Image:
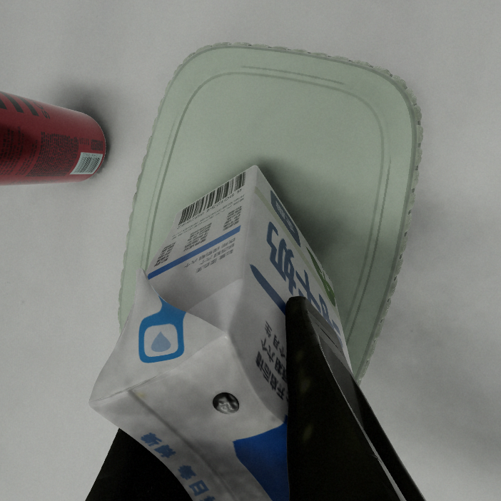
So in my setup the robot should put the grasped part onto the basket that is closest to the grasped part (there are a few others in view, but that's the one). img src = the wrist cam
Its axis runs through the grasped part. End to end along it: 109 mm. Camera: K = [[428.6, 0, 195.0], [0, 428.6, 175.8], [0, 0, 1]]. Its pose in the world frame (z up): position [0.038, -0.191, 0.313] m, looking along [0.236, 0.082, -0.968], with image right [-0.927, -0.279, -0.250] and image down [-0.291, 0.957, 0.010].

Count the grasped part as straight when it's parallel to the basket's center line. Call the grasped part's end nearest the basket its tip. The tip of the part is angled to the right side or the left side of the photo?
It is angled to the left side.
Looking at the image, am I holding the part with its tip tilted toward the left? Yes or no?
Yes
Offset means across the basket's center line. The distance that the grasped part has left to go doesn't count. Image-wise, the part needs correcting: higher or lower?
Higher
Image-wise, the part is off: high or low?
Low
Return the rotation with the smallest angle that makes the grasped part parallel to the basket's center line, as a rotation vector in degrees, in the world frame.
[17, 9, 0]
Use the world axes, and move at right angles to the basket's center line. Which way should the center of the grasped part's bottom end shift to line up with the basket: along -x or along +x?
+x
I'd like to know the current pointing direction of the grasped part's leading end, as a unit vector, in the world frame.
[0.16, -0.30, -0.94]
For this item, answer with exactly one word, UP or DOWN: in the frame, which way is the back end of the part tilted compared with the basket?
DOWN
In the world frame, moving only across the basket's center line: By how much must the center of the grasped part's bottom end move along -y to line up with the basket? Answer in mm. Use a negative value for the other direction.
0.8
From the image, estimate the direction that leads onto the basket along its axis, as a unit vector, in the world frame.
[0.00, 0.00, -1.00]
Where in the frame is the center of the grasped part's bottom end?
[253, 243]
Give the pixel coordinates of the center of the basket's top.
[253, 235]
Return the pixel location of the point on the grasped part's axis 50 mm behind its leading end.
[246, 314]
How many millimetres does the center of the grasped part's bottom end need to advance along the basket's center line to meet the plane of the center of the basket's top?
Unclear from nearly end-on: probably 6 to 28 mm. A side view would settle it.
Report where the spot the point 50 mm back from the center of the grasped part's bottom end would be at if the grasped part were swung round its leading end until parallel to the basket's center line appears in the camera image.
[236, 267]
